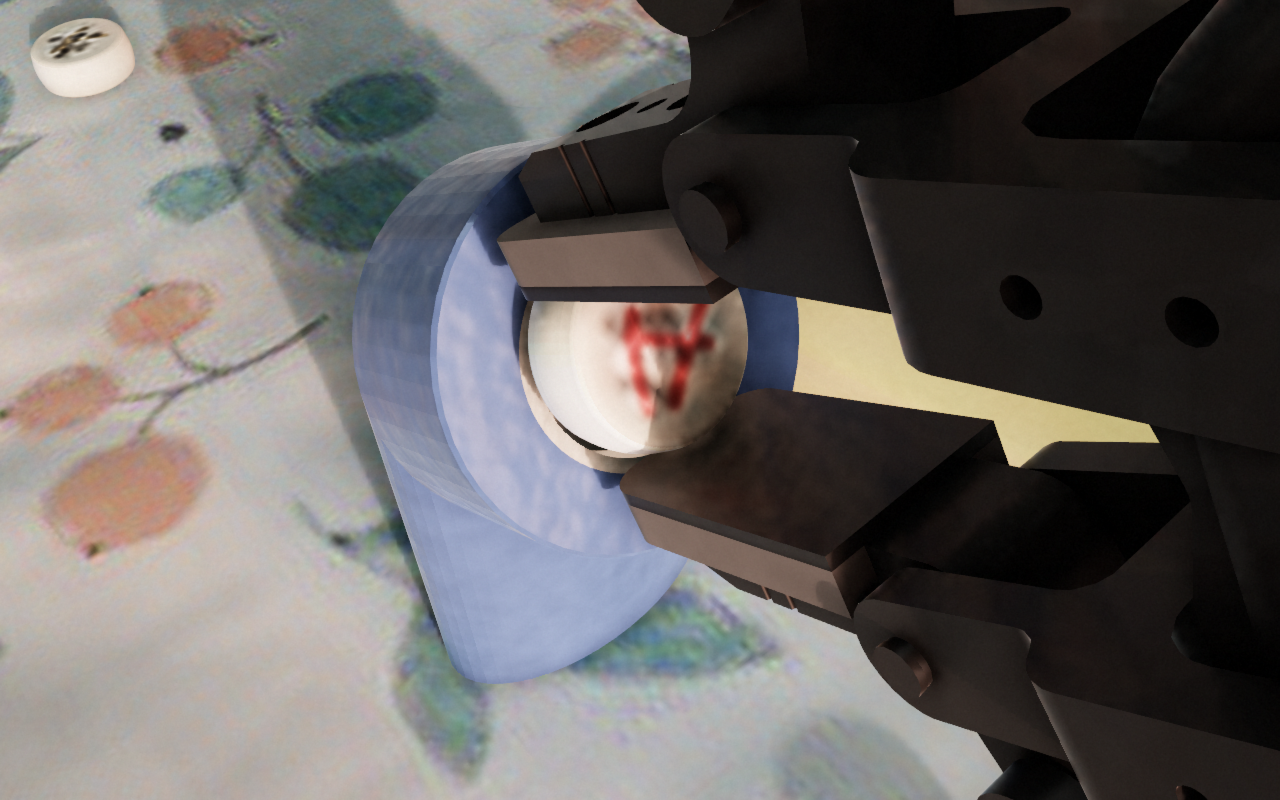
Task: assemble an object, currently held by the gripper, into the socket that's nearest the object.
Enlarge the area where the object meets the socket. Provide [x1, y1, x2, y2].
[340, 40, 810, 510]
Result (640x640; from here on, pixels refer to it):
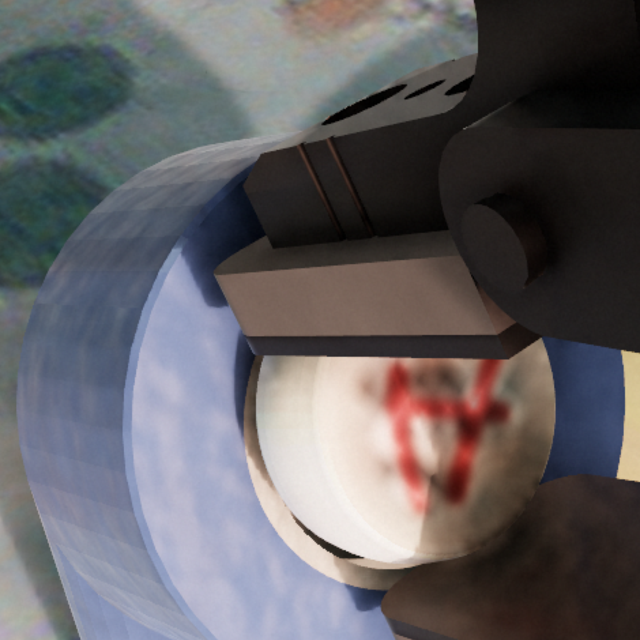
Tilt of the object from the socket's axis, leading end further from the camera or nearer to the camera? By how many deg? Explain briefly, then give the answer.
If it were straight, the object would be seen about 31° from end-on
It's seen about 36° from end-on
Its back end leans 36 - 31 = 5° further from the camera, so its leading end points nearer to the camera
Answer: Nearer, 5°
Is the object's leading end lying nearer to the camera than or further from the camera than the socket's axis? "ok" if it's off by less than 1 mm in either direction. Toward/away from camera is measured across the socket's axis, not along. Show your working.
Leading end at x=373, y=409, socket at x=400, y=418
Gap along the axis ≈ 3.2 mm
Pushed straight in, it lands at x=354, y=406
Its miss has a component of 47.6 px nearer to the camera
Scale that way ≈ 10.08 px/mm
Offset = 47.6 / 10.08 = 4.7 mm
Answer: Nearer
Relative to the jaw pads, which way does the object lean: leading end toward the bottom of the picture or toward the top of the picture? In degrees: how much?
Up, 1°
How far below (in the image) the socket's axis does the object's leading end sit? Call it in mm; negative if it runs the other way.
-0.5
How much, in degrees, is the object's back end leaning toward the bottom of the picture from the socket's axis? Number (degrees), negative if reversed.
-5
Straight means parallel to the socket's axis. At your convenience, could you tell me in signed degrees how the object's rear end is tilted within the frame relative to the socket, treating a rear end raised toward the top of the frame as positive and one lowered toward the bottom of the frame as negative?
+5°
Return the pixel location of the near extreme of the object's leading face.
x=249, y=390
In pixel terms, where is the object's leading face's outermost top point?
x=386, y=265
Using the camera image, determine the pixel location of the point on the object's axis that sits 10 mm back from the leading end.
x=447, y=409
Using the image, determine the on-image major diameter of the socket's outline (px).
304 px
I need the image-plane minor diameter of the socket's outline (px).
258 px
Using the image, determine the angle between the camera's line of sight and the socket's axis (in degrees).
32°
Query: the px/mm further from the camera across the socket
9.9
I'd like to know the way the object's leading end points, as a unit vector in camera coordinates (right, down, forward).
[-0.60, -0.04, 0.80]
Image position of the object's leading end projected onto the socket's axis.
x=419, y=421
